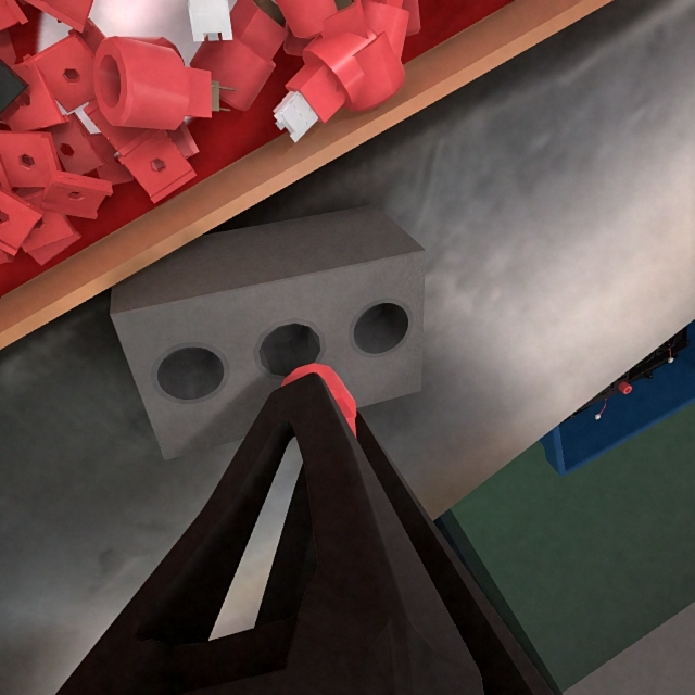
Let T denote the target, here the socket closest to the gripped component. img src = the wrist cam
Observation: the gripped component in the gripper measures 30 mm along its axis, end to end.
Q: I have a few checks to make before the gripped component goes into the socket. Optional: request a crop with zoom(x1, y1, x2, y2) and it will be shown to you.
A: zoom(240, 300, 380, 440)
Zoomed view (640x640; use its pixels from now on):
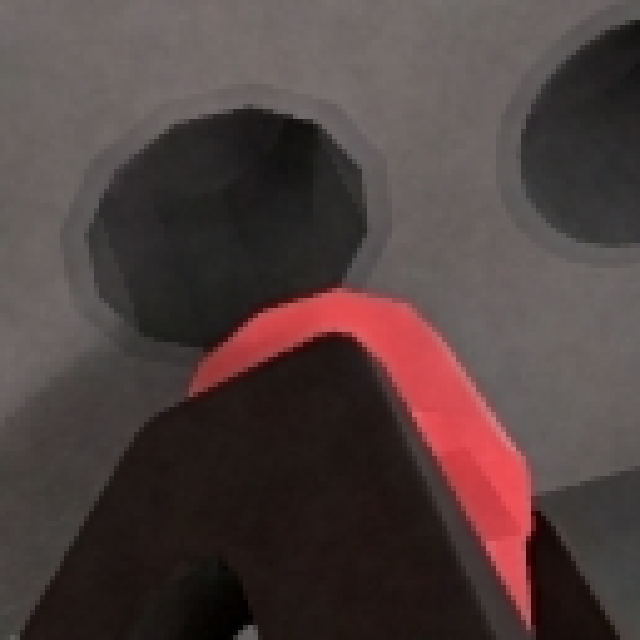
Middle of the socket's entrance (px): (230, 232)
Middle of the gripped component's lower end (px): (312, 409)
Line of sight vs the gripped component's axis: 39°
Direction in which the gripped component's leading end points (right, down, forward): [-0.38, -0.48, 0.79]
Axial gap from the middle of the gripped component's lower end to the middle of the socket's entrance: 14.1 mm
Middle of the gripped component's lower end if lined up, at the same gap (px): (287, 363)
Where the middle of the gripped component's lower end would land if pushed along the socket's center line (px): (254, 277)

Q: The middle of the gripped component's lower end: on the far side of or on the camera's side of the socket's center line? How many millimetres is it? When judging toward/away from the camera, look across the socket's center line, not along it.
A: 4.0 mm to the far side

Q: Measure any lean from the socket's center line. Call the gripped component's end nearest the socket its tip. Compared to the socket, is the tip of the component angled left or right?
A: Left.

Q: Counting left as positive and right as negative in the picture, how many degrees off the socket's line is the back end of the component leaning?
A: -4°

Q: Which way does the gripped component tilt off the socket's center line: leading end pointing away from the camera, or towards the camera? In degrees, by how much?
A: 2° away
